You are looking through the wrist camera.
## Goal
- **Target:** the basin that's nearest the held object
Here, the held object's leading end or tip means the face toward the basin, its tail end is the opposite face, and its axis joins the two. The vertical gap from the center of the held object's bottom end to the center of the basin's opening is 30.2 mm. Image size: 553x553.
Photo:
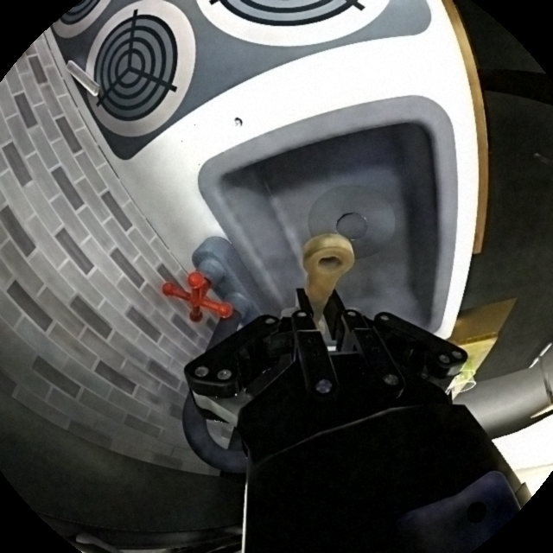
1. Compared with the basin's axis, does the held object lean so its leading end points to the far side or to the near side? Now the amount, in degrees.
11 degrees to the near side
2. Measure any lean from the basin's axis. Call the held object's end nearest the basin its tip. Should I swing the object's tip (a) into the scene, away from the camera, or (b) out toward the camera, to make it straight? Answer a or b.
a
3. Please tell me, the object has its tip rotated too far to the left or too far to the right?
Too far to the left.
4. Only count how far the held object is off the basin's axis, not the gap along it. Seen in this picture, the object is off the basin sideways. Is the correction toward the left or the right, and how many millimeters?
Toward the right, 29.7 mm
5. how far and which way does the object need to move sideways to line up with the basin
29.7 mm right
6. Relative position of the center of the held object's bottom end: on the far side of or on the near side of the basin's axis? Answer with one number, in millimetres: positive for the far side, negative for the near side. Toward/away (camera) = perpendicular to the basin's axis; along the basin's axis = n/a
+10.1
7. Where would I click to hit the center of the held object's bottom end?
(314, 304)
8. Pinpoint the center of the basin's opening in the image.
(351, 271)
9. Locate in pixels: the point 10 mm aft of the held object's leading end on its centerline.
(315, 315)
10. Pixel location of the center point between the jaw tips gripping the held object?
(314, 300)
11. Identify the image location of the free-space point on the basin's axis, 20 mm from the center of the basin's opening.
(351, 289)
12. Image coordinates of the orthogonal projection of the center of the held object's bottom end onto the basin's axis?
(351, 298)
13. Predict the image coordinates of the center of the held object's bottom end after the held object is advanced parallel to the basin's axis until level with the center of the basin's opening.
(317, 278)
